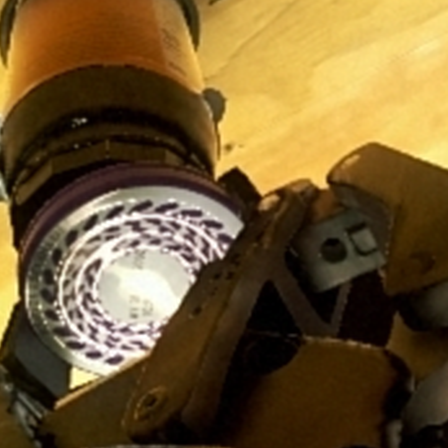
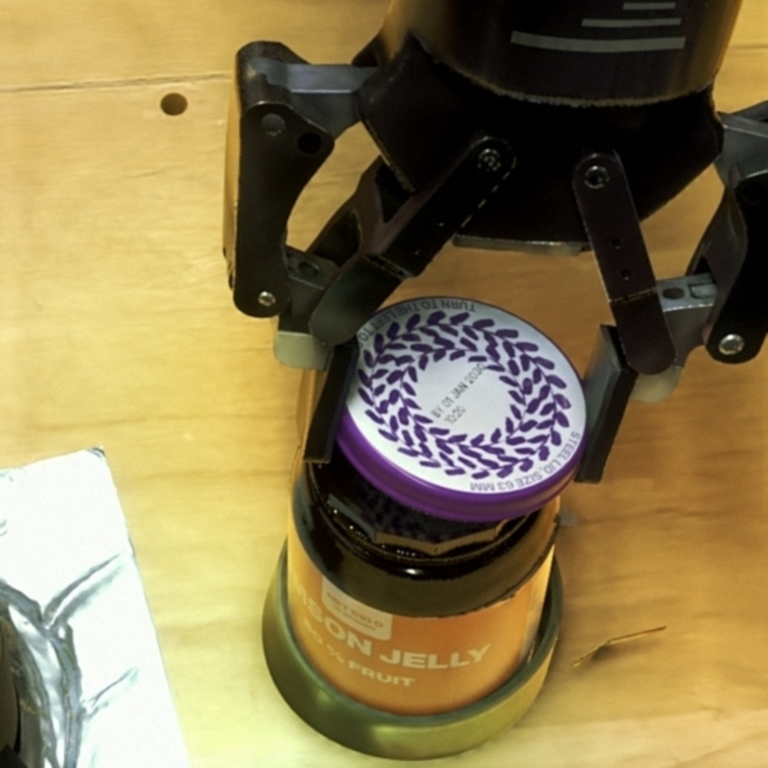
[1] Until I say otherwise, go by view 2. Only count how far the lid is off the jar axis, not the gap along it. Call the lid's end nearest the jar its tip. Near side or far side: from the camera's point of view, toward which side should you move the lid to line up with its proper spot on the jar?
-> Far side
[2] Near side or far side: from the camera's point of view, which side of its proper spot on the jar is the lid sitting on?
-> Near side
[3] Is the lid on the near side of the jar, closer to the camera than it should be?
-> Yes
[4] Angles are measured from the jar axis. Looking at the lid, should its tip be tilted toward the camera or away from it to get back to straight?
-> away
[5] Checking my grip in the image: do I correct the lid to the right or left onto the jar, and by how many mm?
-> Left, 5.8 mm
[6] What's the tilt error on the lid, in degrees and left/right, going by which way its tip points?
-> 9.3° left
